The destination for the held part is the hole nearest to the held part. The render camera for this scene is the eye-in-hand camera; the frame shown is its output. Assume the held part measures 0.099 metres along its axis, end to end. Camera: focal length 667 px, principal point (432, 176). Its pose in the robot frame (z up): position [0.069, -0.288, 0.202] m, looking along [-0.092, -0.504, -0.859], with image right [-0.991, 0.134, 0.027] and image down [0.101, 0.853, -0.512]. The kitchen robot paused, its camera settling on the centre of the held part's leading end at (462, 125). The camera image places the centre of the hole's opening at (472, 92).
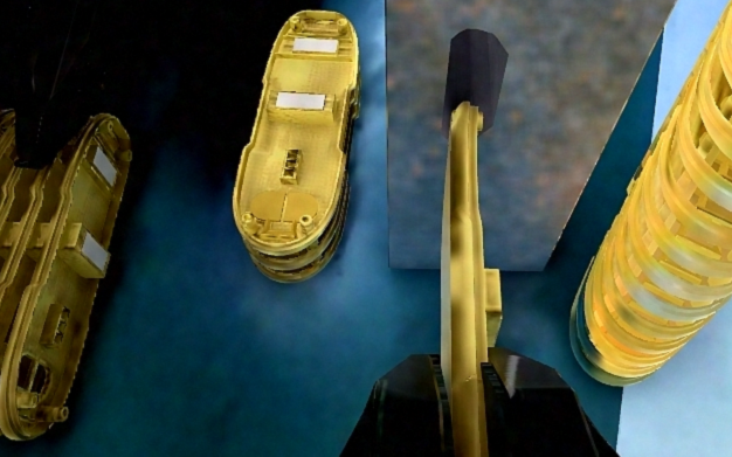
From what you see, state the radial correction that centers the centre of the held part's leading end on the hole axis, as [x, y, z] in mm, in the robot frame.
[-1.4, 0.2, 10.1]

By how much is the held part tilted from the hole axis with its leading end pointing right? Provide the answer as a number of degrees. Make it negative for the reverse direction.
0.0

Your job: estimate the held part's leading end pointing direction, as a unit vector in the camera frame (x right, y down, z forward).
[0.01, -0.78, 0.63]

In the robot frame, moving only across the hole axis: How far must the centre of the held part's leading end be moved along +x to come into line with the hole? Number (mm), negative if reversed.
-1.4

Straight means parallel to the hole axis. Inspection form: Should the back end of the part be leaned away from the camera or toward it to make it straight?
The back end should be leaned 8.2° away from the camera.

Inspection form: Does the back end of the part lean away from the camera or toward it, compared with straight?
The back end leans 8.2° toward the camera.

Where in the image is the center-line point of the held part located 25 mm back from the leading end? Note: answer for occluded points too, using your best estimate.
(464, 219)

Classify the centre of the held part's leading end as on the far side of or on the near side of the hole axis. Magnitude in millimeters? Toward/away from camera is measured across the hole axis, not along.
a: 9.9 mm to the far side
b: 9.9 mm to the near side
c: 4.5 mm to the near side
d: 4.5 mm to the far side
a

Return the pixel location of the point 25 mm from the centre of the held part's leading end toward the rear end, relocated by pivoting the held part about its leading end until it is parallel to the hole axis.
(465, 229)

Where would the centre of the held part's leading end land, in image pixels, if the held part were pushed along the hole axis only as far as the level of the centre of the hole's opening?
(462, 120)

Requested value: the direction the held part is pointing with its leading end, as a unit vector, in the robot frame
[-0.15, -0.98, -0.14]

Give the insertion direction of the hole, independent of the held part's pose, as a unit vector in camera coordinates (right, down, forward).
[0.00, -0.86, 0.51]

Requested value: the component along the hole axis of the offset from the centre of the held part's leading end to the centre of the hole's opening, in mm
1.2

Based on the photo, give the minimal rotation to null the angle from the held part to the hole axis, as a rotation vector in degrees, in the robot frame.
[-8, 1, 1]
